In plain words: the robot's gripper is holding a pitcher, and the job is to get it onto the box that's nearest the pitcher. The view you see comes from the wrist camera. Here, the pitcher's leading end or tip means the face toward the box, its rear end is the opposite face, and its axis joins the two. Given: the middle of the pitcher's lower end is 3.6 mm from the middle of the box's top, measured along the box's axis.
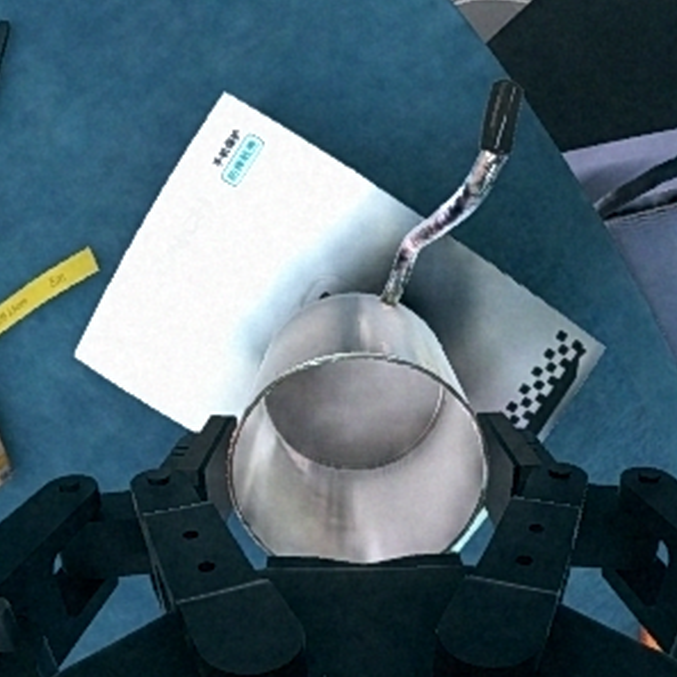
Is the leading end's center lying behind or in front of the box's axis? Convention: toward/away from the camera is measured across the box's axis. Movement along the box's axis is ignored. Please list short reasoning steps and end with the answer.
Leading end at [354, 385], box at [347, 355]
Gap along the axis ≈ 3.6 mm
Pushed straight on, it lands at [353, 382]
Its miss has a component of 27.4 px away from the viewer
Scale that way ≈ 2.51 px/mm
Offset = 27.4 / 2.51 = 10.9 mm
So: Behind

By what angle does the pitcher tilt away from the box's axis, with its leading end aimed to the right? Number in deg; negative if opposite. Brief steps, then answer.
Leading end at [354, 385]
50 mm back along its center line: [356, 435]
If it were straight, that would be at [368, 437]
The difference has a component of 10.5 px to the left
At about 3.44 px/mm, that's 10.5 / 3.44 = 3.1 mm
Its rear end leans asin(3.1 / 50) = 4° that way, so its leading end points to the right
So: 4

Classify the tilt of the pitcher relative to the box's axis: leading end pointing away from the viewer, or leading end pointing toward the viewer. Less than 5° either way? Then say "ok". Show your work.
If it were straight, the pitcher would be seen about 18° from end-on
It's seen about 17° from end-on
Its rear end leans 18 - 17 = 1° toward the viewer, so its leading end points away from the viewer
So: ok
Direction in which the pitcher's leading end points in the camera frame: [-0.01, -0.15, 0.99]
